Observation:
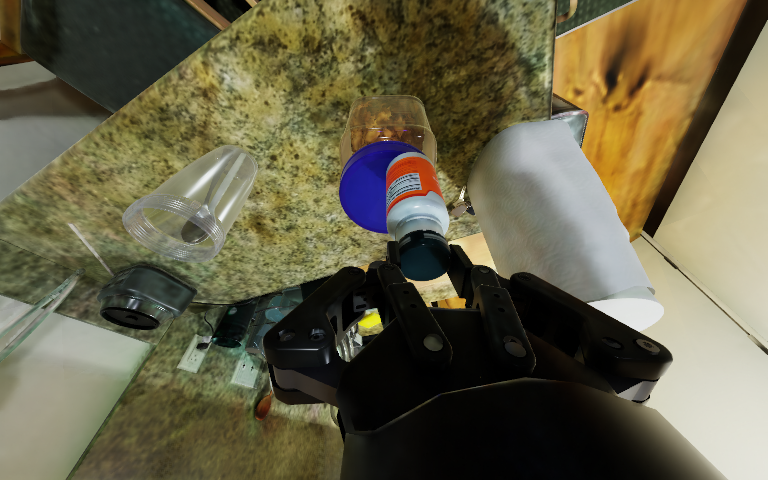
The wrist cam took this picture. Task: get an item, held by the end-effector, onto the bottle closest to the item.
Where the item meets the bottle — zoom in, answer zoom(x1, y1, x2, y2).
zoom(380, 190, 480, 290)
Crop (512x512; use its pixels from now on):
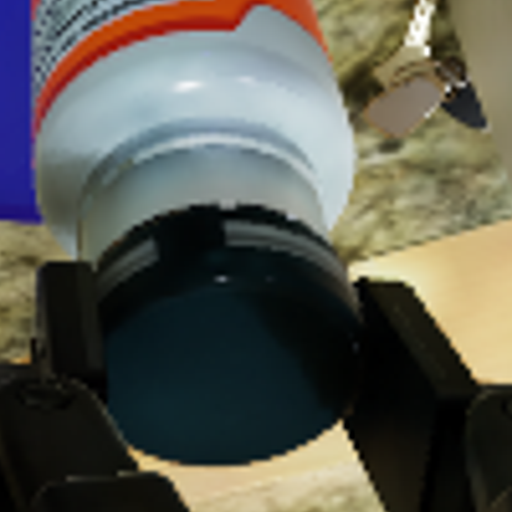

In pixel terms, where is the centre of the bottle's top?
(210, 293)

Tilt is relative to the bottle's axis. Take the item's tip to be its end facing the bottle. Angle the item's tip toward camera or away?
toward

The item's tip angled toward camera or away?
away

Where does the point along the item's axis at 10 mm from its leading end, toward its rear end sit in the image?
(222, 361)

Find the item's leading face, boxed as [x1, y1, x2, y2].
[78, 205, 352, 400]

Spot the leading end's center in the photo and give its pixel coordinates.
(214, 310)

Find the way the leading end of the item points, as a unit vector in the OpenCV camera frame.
[0.01, -0.66, 0.75]

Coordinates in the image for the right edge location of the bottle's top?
(339, 275)

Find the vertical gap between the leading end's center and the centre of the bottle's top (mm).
2.7 mm

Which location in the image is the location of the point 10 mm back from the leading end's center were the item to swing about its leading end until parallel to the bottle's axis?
(222, 364)

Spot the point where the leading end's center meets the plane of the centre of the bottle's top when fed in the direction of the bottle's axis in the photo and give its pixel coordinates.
(212, 296)
